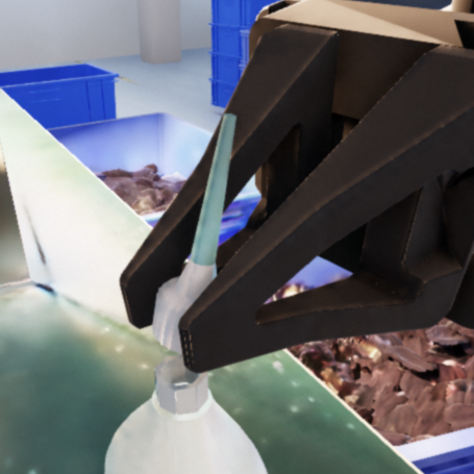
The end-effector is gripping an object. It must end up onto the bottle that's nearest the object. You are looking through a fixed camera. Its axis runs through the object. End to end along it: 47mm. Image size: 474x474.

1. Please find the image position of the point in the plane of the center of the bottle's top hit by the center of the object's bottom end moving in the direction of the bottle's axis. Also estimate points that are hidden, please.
[189, 367]
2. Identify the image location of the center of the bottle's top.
[180, 371]
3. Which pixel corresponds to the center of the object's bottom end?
[188, 333]
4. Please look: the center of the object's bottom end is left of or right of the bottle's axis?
Right
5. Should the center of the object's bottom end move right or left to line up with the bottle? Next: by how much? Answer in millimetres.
2.0 mm left
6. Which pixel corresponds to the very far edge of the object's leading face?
[187, 313]
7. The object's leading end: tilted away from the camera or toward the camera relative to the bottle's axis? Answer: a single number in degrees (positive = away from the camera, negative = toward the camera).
-1.1
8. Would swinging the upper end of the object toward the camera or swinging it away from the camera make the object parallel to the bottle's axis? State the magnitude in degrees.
1.1° toward
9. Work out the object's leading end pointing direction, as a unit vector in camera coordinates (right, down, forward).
[-0.13, 0.85, 0.51]
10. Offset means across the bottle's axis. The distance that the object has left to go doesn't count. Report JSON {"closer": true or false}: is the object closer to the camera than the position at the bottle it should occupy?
{"closer": false}
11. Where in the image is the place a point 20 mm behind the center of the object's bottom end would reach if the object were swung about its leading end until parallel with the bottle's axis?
[186, 253]
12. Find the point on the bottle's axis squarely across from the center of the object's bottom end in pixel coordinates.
[179, 337]
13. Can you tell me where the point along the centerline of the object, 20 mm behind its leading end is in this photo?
[204, 253]
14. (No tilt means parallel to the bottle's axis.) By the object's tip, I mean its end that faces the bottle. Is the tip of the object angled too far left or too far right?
Too far left
